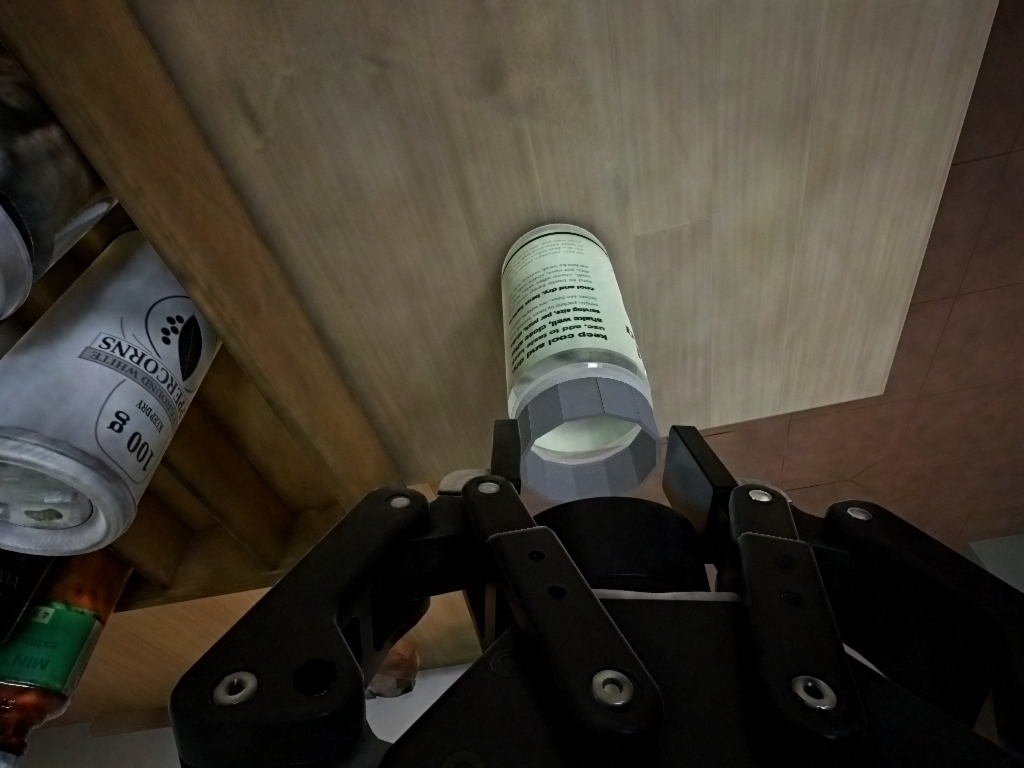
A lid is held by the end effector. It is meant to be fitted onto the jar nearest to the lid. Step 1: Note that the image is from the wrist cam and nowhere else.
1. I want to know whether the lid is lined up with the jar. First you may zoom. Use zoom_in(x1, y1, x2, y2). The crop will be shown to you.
zoom_in(390, 340, 750, 700)
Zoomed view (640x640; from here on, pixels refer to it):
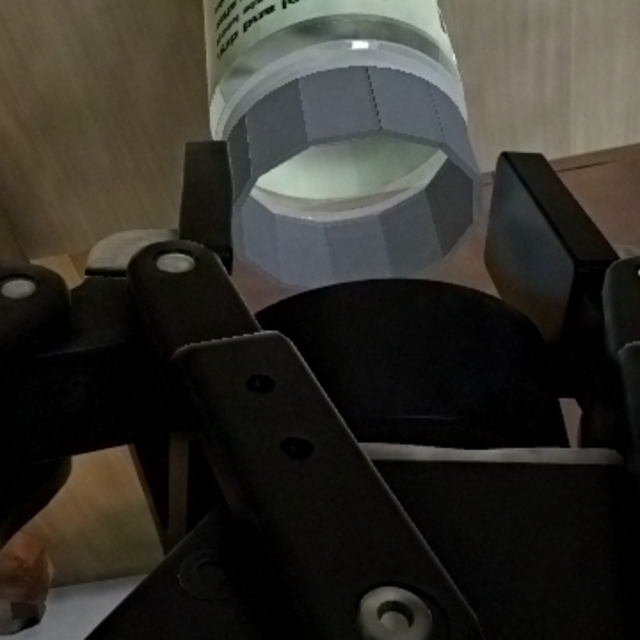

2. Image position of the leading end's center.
(375, 373)

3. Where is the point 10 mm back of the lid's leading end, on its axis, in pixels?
(383, 439)

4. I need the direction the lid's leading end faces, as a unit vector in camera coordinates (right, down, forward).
[0.01, -0.70, 0.72]

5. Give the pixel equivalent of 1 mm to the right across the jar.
6.0

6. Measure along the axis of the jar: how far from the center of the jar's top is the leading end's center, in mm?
28.8 mm

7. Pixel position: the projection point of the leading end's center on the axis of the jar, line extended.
(387, 373)

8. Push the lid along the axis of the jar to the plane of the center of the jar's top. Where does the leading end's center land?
(346, 219)

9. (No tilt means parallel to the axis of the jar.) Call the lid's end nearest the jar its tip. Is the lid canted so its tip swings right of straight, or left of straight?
Right

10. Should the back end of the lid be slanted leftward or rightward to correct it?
It should be slanted rightward.

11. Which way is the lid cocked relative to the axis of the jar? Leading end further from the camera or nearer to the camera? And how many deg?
1° nearer

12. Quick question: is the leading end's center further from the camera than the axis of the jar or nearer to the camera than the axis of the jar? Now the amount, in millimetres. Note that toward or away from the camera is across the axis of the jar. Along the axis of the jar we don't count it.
0.4 mm nearer

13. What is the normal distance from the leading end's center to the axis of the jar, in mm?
1.7
